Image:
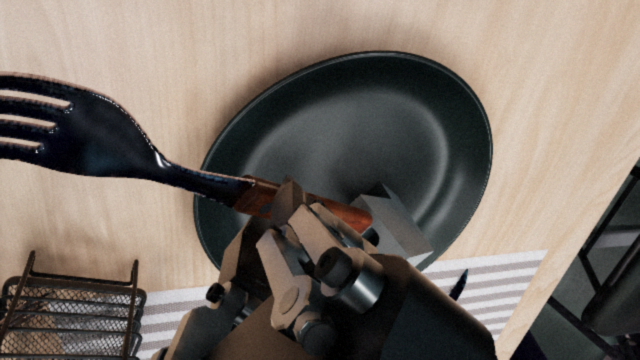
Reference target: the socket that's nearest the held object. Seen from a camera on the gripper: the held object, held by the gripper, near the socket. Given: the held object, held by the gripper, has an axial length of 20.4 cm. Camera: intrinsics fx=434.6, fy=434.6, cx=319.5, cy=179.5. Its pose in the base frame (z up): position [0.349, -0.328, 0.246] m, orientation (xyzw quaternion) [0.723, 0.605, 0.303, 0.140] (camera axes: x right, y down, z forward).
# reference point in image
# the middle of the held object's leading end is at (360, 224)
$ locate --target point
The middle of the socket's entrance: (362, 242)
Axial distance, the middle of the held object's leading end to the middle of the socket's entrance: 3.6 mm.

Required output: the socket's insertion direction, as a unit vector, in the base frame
[0.65, 0.55, -0.52]
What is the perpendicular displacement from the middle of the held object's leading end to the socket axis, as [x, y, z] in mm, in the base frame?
[7.4, -2.5, 6.5]
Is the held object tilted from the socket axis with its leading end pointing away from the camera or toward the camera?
toward
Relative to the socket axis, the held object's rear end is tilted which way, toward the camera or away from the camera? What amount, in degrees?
5 degrees away
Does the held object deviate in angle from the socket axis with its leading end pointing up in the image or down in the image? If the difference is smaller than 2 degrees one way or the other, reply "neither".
down
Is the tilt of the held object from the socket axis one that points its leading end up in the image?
no
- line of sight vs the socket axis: 21 degrees
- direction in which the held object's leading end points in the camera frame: [0.52, 0.20, 0.83]
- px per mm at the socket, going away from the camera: 1.7
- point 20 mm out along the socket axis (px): (348, 243)
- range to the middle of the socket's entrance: 24.8 cm
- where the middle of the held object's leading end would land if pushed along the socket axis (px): (362, 224)
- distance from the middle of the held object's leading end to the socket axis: 10.1 mm
